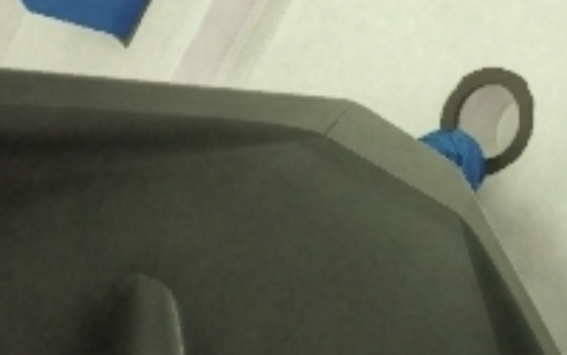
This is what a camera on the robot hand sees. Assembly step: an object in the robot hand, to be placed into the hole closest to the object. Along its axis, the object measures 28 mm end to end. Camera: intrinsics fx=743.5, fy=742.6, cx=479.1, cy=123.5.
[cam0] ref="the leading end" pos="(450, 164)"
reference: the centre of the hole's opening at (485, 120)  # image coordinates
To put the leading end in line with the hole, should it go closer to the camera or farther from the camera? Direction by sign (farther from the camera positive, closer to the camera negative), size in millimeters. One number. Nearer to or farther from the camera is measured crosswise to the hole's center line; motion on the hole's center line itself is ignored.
0
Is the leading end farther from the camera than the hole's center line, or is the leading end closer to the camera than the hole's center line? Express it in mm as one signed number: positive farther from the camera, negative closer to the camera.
0
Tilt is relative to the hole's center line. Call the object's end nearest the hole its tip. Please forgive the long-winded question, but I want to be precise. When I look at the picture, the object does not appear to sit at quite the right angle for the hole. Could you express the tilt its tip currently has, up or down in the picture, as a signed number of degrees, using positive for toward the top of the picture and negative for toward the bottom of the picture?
+14°
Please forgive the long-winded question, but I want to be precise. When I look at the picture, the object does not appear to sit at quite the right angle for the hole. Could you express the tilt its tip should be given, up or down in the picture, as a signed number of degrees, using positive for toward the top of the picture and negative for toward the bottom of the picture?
-14°
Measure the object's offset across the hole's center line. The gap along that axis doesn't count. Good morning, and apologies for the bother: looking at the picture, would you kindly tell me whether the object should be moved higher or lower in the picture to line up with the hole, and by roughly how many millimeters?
Higher, by 6 mm
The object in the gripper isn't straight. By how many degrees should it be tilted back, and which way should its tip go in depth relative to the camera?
19°, tip toward the camera
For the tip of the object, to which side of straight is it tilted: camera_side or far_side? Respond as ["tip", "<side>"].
["tip", "far_side"]
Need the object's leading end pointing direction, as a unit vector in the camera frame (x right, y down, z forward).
[0.29, -0.16, 0.94]
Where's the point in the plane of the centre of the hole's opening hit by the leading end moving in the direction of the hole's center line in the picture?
(472, 168)
